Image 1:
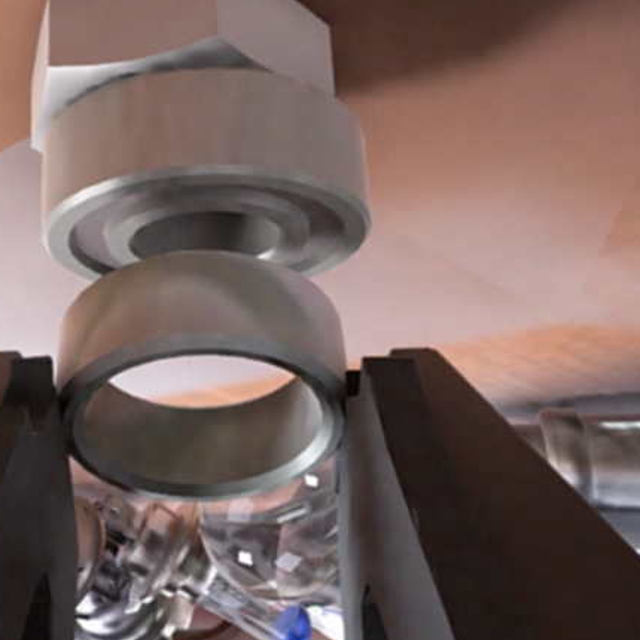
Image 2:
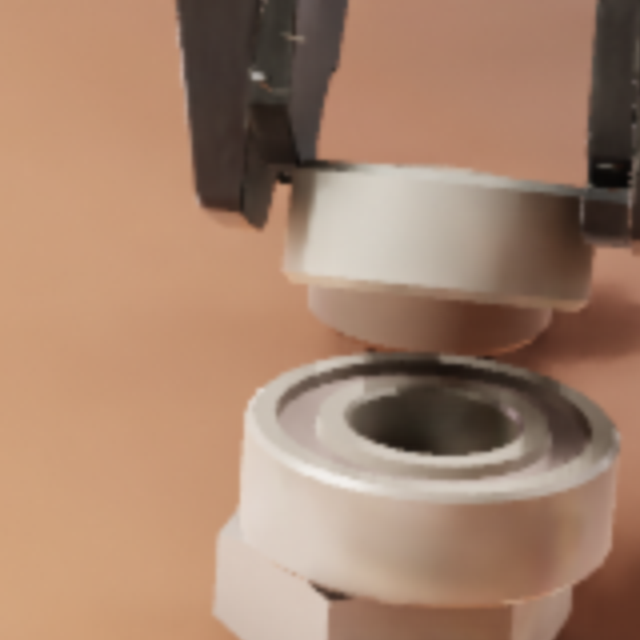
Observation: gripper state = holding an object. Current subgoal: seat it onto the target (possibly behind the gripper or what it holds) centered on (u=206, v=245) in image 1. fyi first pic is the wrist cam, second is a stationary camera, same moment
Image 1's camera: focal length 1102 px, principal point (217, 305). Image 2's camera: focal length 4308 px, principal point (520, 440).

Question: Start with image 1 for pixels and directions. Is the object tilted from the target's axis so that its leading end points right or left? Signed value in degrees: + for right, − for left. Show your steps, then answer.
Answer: Leading end at (201, 338)
10 mm back along its center line: (204, 477)
If it were straight, that would be at (204, 498)
The difference has a component of 0.7 px right
At about 17.22 px/mm, that's 0.7 / 17.22 = 0.0 mm
Its tail end leans asin(0.0 / 10) = 0° that way
Answer: 0
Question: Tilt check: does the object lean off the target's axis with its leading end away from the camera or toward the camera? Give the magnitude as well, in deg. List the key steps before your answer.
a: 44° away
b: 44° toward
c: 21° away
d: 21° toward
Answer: If it were straight, the object would be seen about 73° from end-on
It's seen about 52° from end-on
Its tail end leans 73 - 52 = 21° toward the camera, so its leading end points away from the camera
Answer: c
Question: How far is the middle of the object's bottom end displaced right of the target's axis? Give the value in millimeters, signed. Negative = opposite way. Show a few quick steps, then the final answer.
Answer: Leading end at (201, 338), target at (206, 245)
Gap along the axis ≈ 6.8 mm
Pushed straight on, it lands at (199, 237)
Its miss has a component of 7.7 px left
Scale that way ≈ 15.37 px/mm
Offset = 7.7 / 15.37 = 0.5 mm
Answer: -0.5
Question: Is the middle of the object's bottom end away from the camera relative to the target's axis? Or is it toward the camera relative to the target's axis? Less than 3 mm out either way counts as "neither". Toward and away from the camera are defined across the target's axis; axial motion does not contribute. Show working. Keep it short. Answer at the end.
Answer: Image 1: leading end at (201, 338), target at (206, 245)
Image 2: leading end at (434, 296), target at (433, 417)
Let g be the gap along the axis, d the offset away from image 1's camera, and s the offset to the right in image 1
s ≈ -0.5 mm
In image 1 it looks 5.8 mm out along the axis: 0.93 g + 0.38 d = 5.8
In image 2 it looks 6.9 mm out along the axis: 0.93 g - 0.38 d - 0.04 s = 6.9
Solving: g = 6.8 mm, d = -1.4 mm
Answer: neither
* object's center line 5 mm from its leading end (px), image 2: (443, 209)
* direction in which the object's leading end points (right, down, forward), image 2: [-0.10, 0.99, 0.04]
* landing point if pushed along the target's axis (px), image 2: (428, 407)
